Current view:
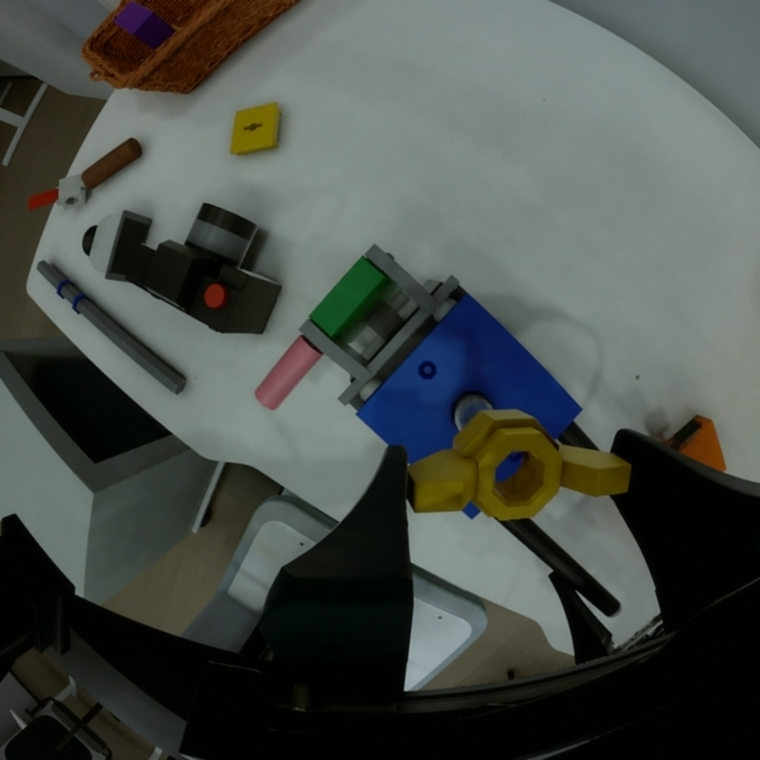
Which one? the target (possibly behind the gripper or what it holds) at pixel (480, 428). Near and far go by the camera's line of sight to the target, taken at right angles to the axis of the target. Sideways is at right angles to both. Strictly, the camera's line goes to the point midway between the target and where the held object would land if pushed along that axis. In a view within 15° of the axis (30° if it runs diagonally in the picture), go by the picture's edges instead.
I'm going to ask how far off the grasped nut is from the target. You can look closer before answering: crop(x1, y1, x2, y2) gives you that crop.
crop(430, 380, 580, 530)
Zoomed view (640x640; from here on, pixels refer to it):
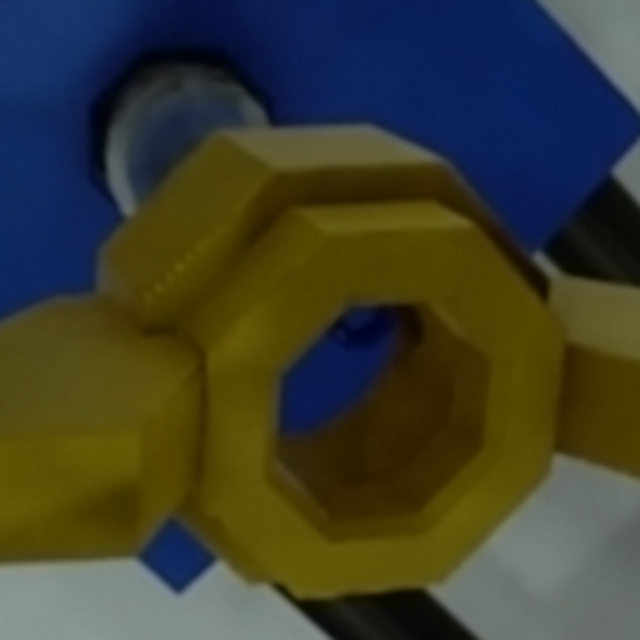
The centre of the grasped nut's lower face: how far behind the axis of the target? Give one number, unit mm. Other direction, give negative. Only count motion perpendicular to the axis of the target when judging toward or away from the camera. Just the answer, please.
5.0
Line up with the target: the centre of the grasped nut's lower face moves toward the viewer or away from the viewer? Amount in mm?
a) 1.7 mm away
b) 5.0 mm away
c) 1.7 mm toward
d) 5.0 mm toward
d
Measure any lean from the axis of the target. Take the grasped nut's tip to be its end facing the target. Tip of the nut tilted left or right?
Left
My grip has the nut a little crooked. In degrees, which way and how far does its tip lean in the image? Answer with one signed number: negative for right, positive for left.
8°
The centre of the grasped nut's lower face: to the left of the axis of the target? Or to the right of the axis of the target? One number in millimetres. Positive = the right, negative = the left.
1.0
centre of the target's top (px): [215, 207]
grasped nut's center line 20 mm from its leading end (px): [358, 389]
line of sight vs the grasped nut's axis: 24°
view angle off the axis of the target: 15°
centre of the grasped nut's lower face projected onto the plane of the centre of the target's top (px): [245, 244]
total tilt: 8°
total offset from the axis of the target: 5.1 mm
